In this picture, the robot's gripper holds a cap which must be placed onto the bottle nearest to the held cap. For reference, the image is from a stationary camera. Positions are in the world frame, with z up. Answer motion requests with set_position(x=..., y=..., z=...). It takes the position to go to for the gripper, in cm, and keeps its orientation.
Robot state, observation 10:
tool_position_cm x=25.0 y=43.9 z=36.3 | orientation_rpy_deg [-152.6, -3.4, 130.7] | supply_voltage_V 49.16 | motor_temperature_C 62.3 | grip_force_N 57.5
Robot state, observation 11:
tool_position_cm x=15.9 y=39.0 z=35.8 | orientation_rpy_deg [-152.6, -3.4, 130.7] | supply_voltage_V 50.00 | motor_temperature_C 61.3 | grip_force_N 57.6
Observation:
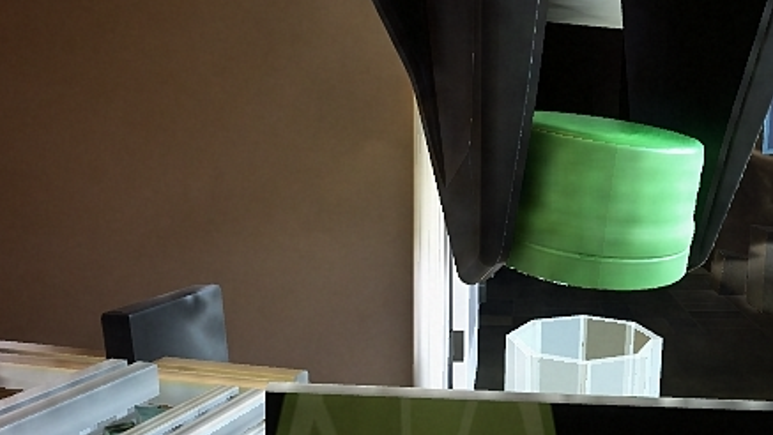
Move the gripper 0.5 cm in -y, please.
set_position(x=15.9, y=38.5, z=35.8)

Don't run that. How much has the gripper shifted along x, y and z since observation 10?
x=-9.1 y=-4.9 z=-0.5

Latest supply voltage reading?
50.00 V

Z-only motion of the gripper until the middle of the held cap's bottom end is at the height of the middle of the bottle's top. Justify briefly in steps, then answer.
Now at x=15.9 y=39.0 z=35.8
Move by x=0.0 y=0.0 z=-1.1
x: 15.9 + 0.0 = 15.9
y: 39.0 + 0.0 = 39.0
z: 35.8 - 1.1 = 34.7
=> set_position(x=15.9, y=39.0, z=34.7)
